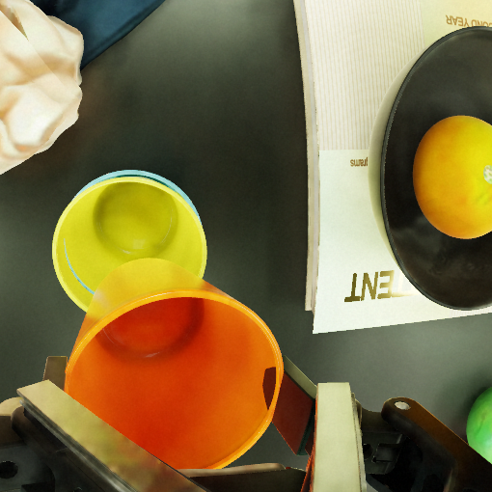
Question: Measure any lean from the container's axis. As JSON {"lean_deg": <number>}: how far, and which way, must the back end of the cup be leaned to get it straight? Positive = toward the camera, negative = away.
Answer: {"lean_deg": -4}
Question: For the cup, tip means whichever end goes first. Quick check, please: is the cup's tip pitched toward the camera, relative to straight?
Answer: No
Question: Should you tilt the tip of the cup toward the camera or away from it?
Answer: toward
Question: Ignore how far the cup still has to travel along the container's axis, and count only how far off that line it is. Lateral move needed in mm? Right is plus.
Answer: -11.6 mm
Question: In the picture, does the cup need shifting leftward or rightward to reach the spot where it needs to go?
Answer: It needs shifting leftward.
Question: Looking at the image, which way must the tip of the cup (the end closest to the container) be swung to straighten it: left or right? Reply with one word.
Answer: right
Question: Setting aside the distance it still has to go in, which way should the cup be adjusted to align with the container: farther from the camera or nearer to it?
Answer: Nearer
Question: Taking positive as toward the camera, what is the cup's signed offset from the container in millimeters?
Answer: -26.0 mm
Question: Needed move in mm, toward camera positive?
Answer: 26.0 mm
